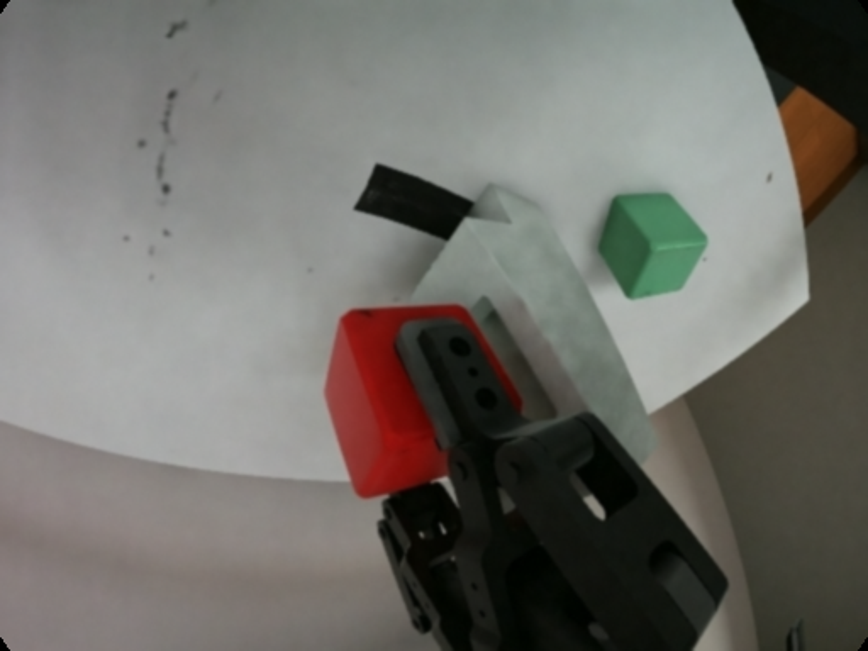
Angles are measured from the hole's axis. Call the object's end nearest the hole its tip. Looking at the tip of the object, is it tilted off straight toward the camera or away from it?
Toward
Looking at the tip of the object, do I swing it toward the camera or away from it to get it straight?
Away
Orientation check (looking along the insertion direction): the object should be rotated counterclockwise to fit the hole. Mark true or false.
False
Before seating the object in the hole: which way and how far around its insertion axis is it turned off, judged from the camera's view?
counterclockwise 8°
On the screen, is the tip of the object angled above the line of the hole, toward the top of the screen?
No
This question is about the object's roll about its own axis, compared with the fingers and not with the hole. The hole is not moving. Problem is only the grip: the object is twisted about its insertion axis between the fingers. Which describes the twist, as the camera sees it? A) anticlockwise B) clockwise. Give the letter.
A
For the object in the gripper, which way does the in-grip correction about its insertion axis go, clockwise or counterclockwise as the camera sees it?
clockwise
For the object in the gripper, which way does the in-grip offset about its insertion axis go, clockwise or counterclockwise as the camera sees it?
counterclockwise
